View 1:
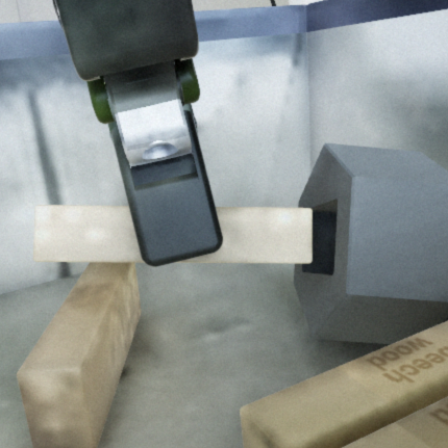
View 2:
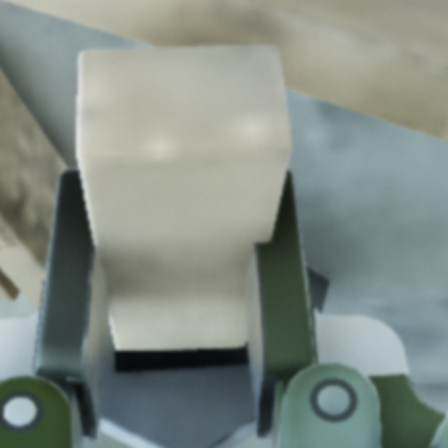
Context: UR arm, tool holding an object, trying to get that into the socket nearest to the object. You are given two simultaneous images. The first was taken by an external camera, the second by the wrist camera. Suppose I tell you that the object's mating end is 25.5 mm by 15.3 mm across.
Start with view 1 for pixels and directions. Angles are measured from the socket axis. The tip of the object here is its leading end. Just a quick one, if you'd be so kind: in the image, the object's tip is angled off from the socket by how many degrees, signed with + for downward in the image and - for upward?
-4°
